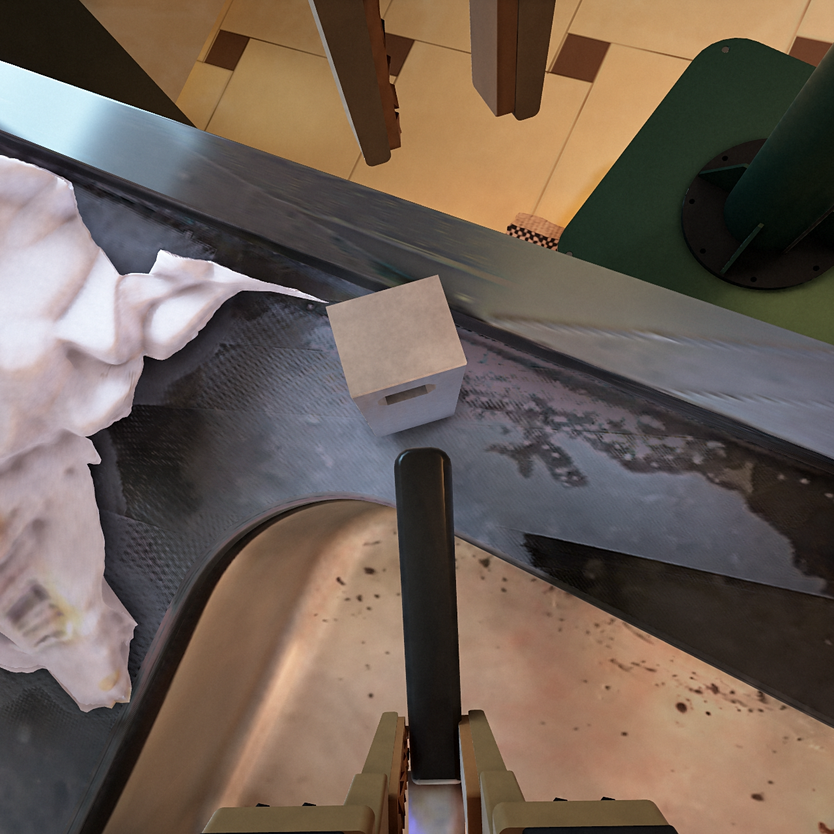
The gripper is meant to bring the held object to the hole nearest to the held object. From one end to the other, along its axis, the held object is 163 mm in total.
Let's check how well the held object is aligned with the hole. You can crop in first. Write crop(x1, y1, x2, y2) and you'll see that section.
crop(280, 330, 640, 690)
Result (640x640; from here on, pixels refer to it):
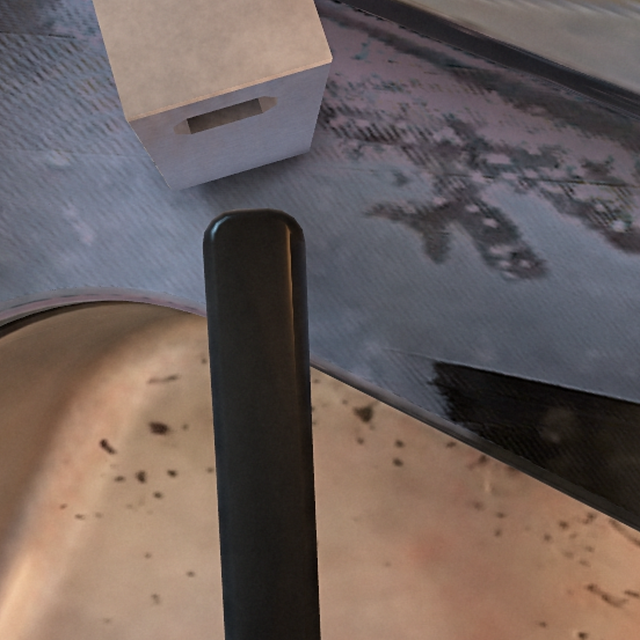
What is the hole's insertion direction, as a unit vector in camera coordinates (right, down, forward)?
[-0.29, -0.94, 0.19]
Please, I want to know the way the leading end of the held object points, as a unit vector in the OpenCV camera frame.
[-0.04, -0.97, 0.26]
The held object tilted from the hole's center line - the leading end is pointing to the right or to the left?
right
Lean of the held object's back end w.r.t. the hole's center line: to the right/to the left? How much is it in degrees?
left, 14°
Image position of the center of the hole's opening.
(225,116)
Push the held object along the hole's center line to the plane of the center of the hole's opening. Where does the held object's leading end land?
(223,117)
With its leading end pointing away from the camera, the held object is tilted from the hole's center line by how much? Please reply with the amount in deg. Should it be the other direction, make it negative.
4
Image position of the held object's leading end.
(251,210)
